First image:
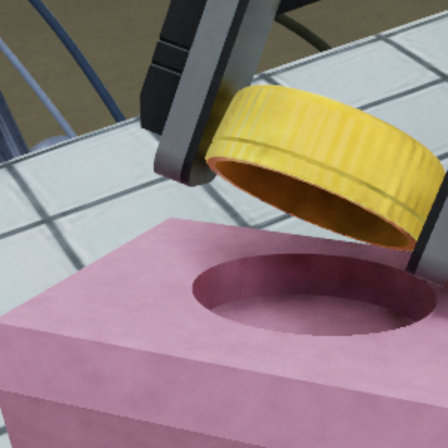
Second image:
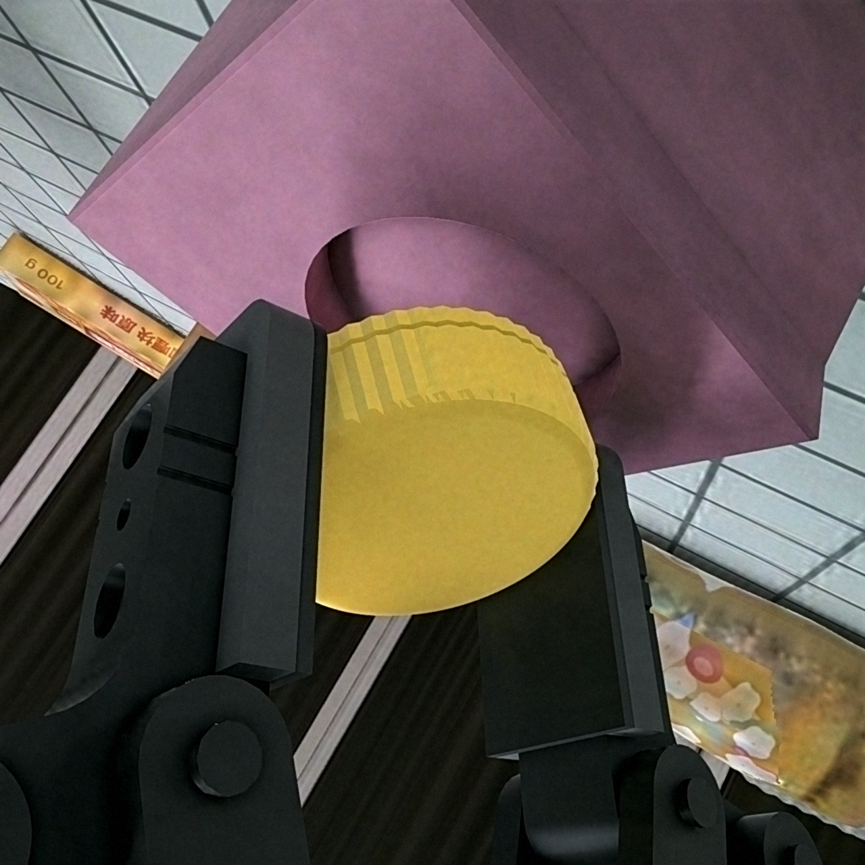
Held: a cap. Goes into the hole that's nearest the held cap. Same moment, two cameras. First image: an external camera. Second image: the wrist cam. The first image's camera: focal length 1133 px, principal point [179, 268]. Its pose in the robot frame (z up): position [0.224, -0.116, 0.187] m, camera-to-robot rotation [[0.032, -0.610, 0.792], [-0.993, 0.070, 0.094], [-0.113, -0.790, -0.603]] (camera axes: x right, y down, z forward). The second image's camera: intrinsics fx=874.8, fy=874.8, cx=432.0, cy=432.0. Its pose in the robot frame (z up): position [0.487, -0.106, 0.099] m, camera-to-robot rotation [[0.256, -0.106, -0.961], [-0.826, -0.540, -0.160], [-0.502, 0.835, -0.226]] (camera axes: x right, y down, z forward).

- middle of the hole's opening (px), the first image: [313, 290]
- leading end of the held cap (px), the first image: [311, 205]
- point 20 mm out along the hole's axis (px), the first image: [319, 179]
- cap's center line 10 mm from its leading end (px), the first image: [333, 151]
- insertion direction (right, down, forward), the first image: [-0.01, 0.95, 0.32]
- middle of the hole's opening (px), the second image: [457, 342]
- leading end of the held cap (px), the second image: [411, 436]
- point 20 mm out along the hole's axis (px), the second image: [409, 469]
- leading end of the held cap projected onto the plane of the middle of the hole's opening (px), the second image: [448, 339]
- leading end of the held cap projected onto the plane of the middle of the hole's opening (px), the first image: [306, 291]

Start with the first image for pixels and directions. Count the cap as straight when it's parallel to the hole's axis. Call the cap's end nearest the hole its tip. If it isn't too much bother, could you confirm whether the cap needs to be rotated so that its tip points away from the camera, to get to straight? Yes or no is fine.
Yes

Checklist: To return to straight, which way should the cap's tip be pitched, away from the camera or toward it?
The tip should be pitched 25.3° away from the camera.

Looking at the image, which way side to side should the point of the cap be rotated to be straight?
Right

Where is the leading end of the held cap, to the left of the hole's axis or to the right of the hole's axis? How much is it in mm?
1.1 mm left

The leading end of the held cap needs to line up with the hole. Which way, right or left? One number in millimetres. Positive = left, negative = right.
-1.1

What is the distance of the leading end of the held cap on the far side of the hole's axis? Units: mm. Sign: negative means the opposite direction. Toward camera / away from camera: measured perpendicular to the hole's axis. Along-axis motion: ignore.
-0.5

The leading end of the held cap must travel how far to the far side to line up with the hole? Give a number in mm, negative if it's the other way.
0.5

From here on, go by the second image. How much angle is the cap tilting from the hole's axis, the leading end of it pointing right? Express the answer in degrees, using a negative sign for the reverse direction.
-26.0

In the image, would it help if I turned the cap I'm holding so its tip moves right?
Yes
